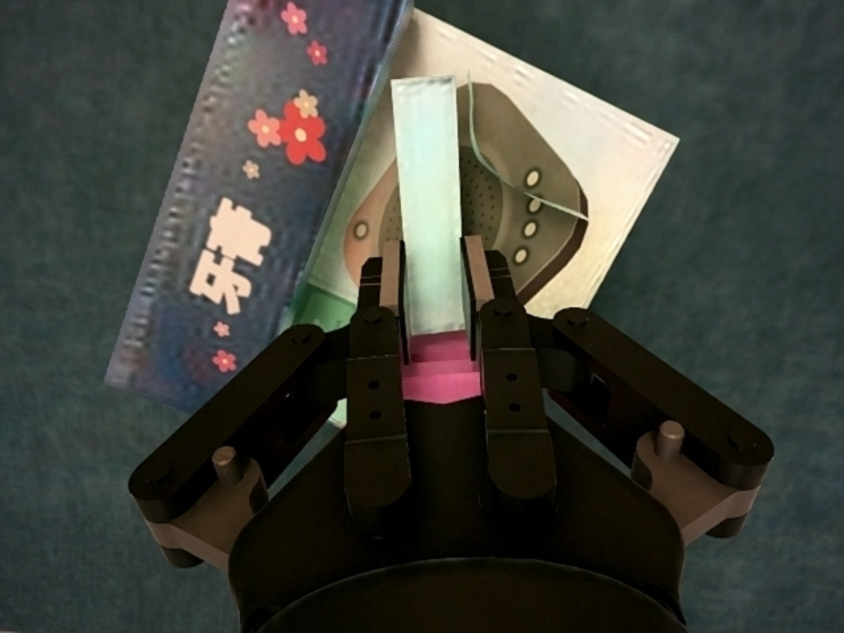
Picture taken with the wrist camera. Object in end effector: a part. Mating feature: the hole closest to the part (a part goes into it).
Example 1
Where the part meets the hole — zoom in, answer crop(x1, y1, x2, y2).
crop(280, 130, 600, 450)
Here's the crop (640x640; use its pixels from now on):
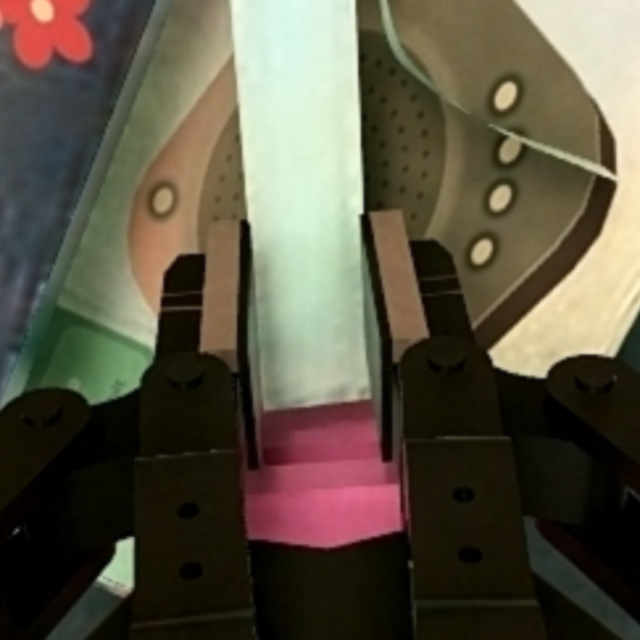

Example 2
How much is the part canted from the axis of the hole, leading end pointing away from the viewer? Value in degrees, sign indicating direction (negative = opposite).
6

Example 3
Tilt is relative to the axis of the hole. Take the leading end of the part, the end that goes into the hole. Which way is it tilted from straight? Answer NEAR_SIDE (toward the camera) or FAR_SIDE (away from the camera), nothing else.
FAR_SIDE

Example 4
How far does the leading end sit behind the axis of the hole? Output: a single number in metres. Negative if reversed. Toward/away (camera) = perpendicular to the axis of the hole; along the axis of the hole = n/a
0.0072

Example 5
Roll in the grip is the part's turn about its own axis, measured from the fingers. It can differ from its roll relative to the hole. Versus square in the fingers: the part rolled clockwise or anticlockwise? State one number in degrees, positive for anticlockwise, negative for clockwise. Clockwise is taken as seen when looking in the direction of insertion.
2
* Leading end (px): [315, 399]
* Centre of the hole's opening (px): [323, 453]
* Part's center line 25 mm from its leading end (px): [306, 256]
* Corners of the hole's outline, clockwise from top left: [263, 448], [380, 440], [385, 457], [263, 466]
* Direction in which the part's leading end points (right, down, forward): [0.07, 0.93, 0.37]
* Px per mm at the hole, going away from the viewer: 2.1
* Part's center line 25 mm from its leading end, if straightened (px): [306, 253]
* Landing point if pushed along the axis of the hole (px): [318, 438]
